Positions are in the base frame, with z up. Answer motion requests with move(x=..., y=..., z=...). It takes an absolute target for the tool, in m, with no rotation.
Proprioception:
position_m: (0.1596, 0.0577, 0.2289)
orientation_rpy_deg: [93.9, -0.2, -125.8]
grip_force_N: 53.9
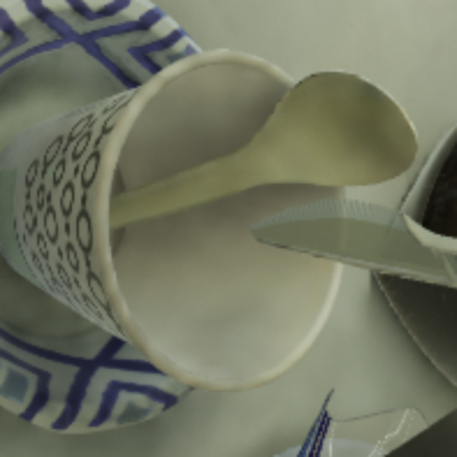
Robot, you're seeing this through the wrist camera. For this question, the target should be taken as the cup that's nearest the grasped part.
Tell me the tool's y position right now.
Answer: 0.0577
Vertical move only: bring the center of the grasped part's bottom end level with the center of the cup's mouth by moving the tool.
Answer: move(x=0.1596, y=0.0577, z=0.2257)
